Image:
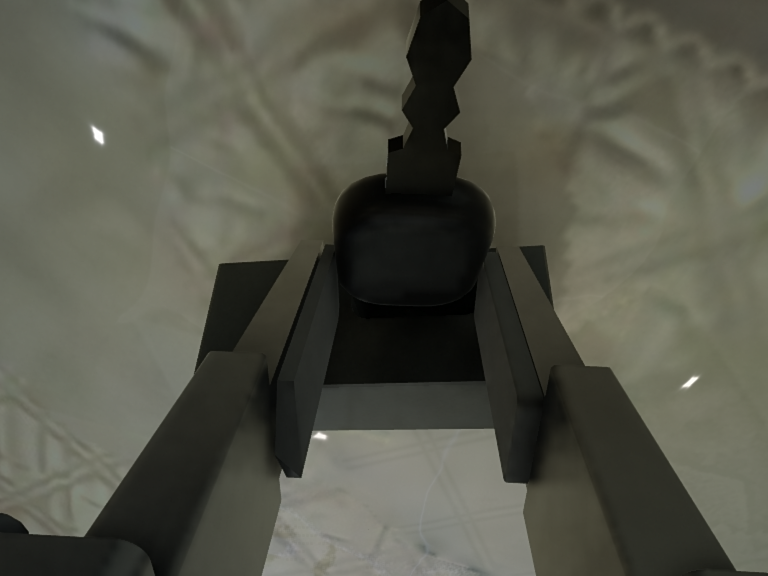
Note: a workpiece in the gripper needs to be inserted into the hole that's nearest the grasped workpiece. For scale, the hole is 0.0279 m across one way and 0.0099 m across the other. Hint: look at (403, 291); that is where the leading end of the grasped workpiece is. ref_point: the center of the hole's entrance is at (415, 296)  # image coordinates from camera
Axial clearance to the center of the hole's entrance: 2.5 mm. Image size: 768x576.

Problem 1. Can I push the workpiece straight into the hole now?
No. Swing the workpiece's back end 9° to the left and 7° away from the viewer, pivoting on its leading end. Move the workpiece 2.3 mm to the right. Then push it straight in.

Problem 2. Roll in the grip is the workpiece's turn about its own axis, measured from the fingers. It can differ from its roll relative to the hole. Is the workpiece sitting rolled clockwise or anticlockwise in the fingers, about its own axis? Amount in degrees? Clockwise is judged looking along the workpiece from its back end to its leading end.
1° anticlockwise
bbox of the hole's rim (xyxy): [351, 274, 482, 318]
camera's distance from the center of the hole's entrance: 11.8 cm
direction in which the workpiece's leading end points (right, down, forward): [-0.04, 0.44, 0.90]
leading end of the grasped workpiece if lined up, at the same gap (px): (414, 290)
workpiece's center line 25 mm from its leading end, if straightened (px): (386, 215)
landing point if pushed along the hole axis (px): (404, 297)
